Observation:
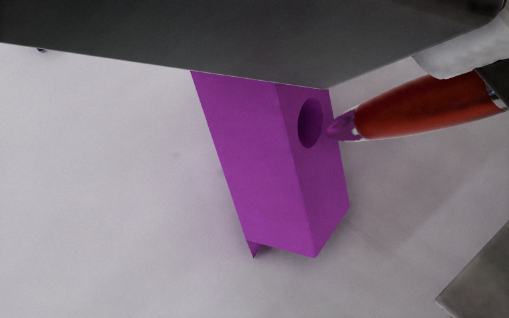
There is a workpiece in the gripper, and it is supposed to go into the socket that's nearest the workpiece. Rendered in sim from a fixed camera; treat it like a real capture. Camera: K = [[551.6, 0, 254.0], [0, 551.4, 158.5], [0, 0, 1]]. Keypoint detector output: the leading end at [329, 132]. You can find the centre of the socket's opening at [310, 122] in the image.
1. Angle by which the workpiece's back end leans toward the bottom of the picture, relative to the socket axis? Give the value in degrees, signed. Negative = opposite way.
-15

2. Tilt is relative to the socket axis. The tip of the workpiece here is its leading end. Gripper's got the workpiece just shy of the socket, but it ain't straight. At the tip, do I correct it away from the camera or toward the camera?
Toward

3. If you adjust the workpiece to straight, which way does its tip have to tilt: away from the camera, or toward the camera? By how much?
Toward the camera, 23 degrees

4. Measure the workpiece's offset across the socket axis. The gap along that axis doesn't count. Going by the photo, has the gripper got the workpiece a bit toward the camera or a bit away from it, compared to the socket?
A bit away from the camera, 6.2 mm.

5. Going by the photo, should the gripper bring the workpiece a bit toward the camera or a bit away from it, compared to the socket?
A bit toward the camera, 6.2 mm.
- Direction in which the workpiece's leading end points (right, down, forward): [-0.55, 0.15, 0.82]
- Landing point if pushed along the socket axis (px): [320, 131]
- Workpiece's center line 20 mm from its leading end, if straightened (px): [397, 140]
